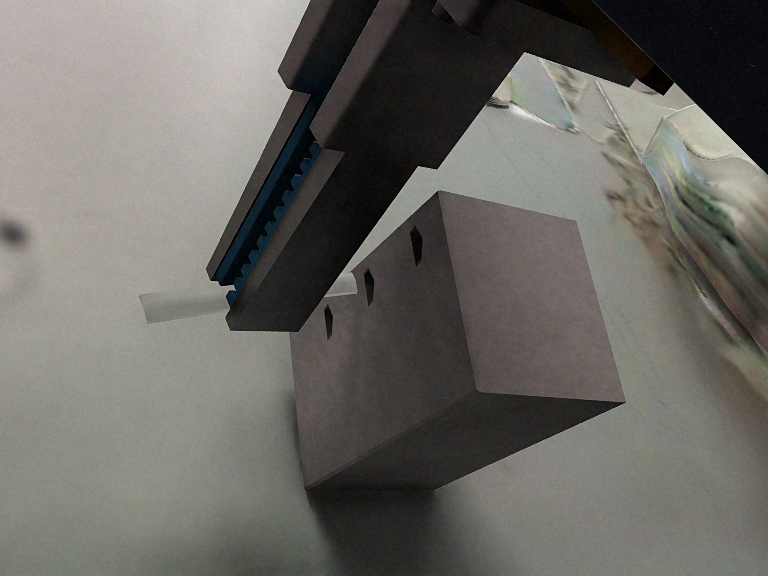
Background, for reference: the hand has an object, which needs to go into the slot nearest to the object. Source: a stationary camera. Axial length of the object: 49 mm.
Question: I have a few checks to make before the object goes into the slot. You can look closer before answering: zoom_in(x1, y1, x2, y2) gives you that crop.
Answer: zoom_in(300, 240, 400, 340)
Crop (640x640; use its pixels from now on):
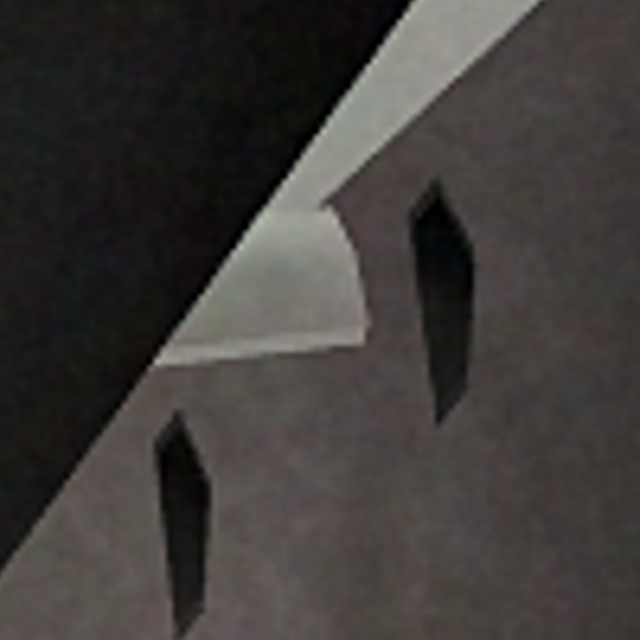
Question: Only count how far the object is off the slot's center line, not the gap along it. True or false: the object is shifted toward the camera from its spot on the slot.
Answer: False
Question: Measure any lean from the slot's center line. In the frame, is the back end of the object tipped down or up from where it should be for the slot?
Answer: down
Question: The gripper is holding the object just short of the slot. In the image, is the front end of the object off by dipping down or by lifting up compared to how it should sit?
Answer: up
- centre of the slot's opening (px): (448, 291)
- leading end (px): (351, 270)
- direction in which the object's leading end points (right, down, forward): [0.86, -0.11, 0.49]
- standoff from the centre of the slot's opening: 2.6 mm
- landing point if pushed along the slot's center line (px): (413, 279)
